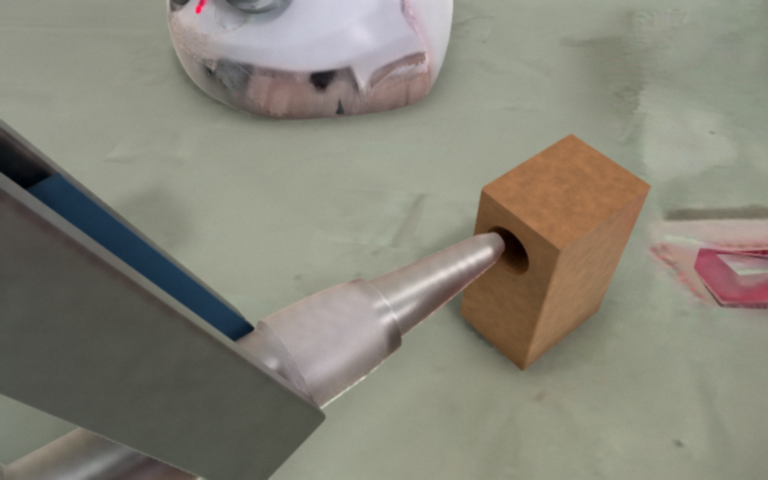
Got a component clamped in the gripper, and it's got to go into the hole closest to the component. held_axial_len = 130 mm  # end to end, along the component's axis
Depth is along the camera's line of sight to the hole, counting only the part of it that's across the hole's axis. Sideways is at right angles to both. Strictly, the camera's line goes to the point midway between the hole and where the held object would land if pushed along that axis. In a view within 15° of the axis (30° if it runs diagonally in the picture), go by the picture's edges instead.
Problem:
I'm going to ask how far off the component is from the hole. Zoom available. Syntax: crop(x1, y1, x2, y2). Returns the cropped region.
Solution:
crop(320, 150, 540, 370)
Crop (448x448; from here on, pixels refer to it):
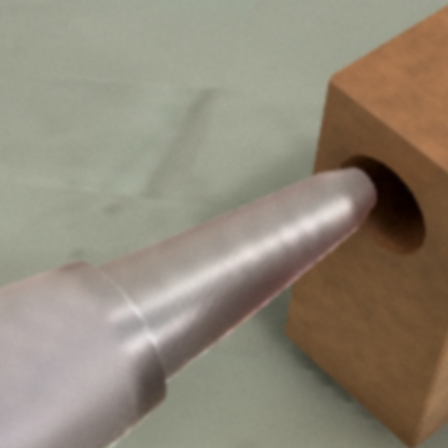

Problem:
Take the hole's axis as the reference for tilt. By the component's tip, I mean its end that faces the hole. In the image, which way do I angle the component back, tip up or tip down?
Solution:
Tip up
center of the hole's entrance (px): (381, 205)
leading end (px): (361, 186)
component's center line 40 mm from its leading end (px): (76, 352)
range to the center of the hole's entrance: 16.6 cm
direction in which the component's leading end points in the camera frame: [0.80, -0.42, 0.42]
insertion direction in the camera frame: [0.77, -0.46, 0.44]
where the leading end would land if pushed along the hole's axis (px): (369, 181)
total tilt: 3°
